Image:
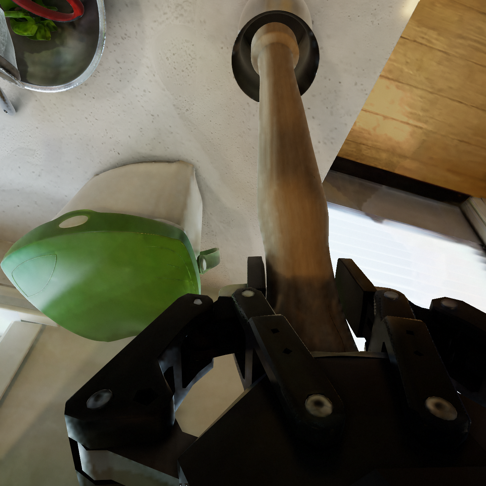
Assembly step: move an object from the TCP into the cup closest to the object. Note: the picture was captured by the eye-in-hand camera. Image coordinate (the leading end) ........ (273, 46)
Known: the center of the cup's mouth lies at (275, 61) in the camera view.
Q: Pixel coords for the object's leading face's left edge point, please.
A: (251, 46)

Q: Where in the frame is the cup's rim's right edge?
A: (318, 62)

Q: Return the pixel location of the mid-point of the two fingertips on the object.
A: (295, 275)

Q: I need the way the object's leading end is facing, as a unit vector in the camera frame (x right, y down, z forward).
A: [0.00, -0.82, 0.57]

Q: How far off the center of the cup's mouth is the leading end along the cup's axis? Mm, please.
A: Hard to tell at this size: probably 2 to 38 mm. A closer look would settle it.

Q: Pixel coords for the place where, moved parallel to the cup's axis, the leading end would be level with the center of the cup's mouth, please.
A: (273, 43)

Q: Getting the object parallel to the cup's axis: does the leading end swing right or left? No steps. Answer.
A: right

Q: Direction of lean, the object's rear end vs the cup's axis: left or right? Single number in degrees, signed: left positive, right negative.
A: -4

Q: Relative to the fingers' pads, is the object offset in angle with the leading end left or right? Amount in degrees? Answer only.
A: 0°

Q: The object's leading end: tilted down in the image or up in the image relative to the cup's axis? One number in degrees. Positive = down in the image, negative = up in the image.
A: -12

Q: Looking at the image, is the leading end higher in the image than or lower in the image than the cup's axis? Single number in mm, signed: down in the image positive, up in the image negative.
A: -15.0

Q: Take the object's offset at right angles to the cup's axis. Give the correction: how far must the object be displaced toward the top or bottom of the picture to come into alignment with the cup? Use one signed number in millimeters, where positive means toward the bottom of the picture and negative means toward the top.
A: +15.0 mm
